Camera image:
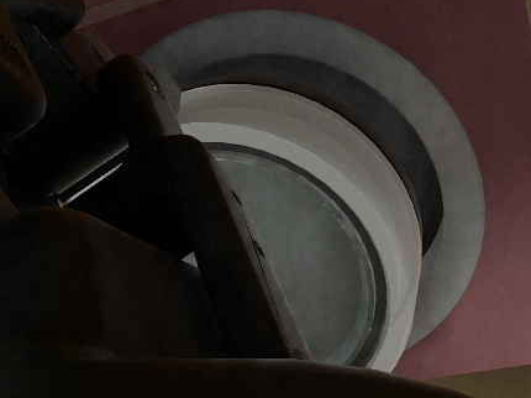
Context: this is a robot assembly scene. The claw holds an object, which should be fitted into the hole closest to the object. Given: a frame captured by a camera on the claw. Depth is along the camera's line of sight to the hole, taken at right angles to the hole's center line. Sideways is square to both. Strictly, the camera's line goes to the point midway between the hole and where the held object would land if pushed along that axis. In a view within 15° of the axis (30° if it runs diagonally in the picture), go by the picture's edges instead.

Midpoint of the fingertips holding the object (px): x=239, y=244
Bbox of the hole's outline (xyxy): [124, 52, 443, 346]
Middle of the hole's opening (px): x=277, y=214
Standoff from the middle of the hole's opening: 3.0 mm
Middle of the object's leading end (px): x=261, y=228
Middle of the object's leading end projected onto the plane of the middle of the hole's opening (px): x=264, y=222

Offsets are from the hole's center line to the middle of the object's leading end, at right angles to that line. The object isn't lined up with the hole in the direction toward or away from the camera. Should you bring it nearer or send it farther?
Nearer

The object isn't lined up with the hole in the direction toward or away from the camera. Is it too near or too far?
Too far
